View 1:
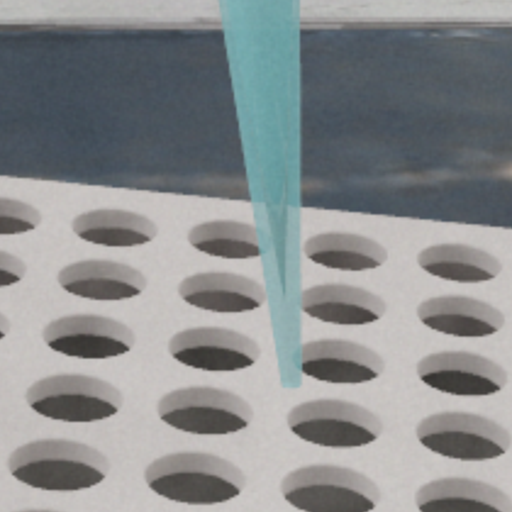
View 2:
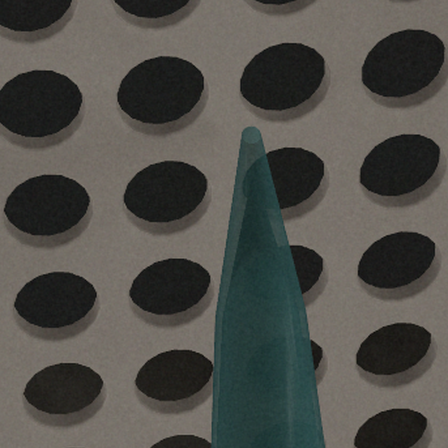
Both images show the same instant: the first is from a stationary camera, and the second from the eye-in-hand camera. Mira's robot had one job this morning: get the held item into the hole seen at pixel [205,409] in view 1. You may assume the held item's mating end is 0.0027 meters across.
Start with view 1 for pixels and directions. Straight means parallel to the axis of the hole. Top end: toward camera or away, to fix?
toward
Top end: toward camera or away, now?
away
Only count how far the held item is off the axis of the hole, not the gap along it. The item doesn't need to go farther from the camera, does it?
Yes, it does.
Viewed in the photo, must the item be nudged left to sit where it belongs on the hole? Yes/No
Yes
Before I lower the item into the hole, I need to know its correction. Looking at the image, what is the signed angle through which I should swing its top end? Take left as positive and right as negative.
-9°
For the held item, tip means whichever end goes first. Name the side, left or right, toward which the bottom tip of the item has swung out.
right
